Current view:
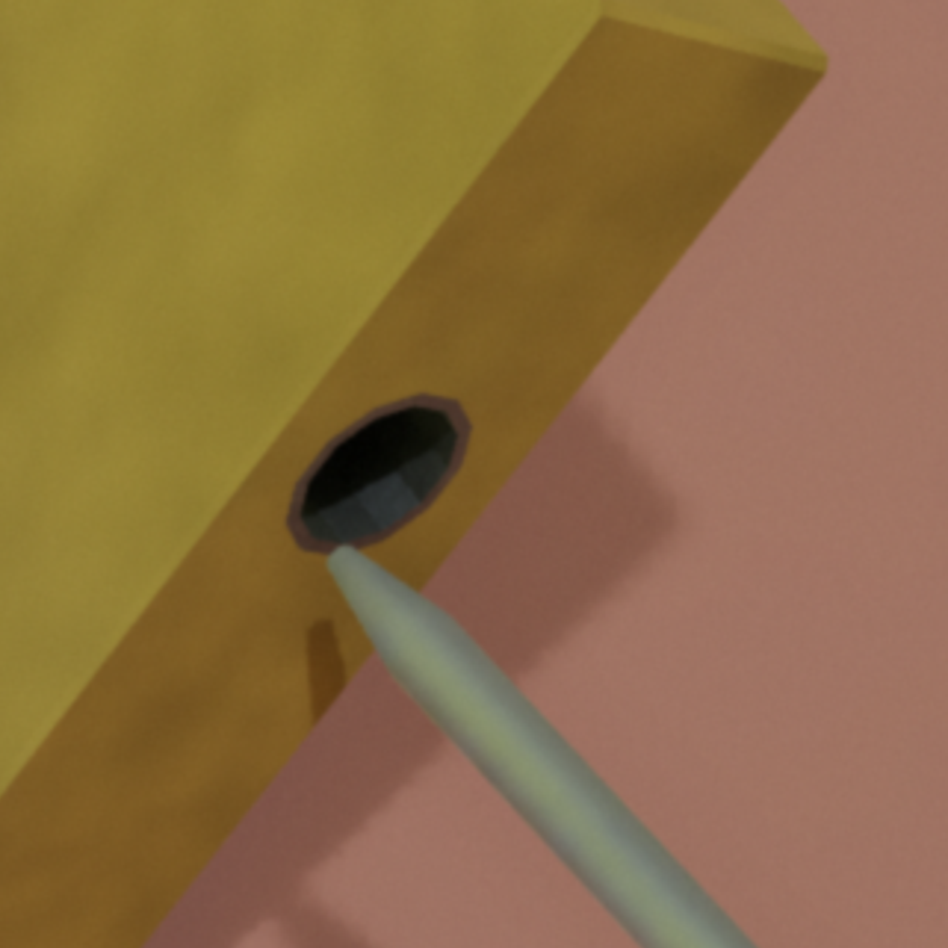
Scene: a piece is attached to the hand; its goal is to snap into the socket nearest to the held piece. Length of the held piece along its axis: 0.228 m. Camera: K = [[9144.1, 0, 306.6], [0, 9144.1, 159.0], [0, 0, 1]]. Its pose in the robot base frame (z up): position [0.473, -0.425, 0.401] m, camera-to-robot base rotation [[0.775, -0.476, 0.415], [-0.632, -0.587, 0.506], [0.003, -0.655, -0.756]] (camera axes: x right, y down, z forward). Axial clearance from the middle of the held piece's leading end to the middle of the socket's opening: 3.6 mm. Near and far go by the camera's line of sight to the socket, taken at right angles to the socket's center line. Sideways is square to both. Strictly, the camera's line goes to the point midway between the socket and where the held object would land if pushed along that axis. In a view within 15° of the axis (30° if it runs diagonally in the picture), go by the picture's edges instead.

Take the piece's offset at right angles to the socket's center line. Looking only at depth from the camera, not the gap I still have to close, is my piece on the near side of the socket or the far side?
It's on the near side.
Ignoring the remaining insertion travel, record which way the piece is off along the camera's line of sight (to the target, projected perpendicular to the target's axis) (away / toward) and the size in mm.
Toward, 2.0 mm
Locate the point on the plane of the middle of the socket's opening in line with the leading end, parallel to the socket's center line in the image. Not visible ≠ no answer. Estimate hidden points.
(301, 509)
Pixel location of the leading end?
(339, 557)
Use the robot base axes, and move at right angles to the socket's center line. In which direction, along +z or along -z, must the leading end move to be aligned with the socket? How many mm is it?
-z, 0.2 mm
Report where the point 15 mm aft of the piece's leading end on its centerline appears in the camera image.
(516, 750)
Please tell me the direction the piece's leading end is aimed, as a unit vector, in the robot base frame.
[0.07, 1.00, -0.03]
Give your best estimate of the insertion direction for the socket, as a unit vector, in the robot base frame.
[0.13, 0.99, 0.00]
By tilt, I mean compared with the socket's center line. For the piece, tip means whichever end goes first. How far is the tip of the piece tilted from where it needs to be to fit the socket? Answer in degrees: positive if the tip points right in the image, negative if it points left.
-4°
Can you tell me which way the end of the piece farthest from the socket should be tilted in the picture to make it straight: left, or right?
Left
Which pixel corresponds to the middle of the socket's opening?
(379, 475)
